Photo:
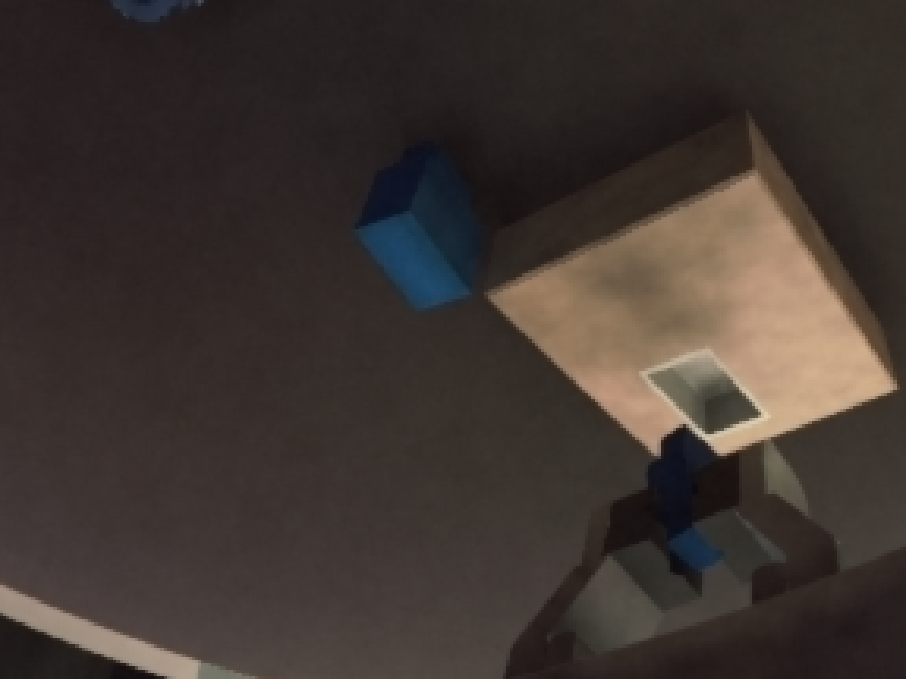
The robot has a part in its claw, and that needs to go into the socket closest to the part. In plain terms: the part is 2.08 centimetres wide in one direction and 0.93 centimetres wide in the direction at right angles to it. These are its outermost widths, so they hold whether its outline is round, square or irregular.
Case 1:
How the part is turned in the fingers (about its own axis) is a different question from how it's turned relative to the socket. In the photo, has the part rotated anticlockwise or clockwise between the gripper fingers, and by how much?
It has rotated 12° anticlockwise between the fingers.
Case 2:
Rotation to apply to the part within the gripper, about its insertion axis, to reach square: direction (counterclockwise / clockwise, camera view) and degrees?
clockwise, 12°
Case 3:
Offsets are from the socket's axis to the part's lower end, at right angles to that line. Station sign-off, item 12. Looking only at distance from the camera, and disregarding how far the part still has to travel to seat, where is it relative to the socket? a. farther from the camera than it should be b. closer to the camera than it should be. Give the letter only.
b
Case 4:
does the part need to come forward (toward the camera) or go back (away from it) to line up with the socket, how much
back, 2.2 mm
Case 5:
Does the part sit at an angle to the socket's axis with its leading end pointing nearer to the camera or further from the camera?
Further
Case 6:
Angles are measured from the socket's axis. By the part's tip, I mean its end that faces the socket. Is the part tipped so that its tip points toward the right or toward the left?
Its tip points toward the right.
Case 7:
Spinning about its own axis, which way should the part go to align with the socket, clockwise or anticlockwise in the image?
It should go clockwise.
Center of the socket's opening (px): (706, 396)
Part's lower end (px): (702, 457)
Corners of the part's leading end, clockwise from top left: (660, 439), (683, 422), (743, 474), (720, 489)
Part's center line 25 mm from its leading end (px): (699, 544)
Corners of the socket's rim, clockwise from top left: (646, 375), (706, 351), (763, 415), (707, 436)
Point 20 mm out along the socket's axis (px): (712, 473)
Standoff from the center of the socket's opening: 17.4 mm
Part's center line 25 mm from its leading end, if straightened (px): (710, 566)
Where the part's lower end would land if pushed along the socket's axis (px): (698, 390)
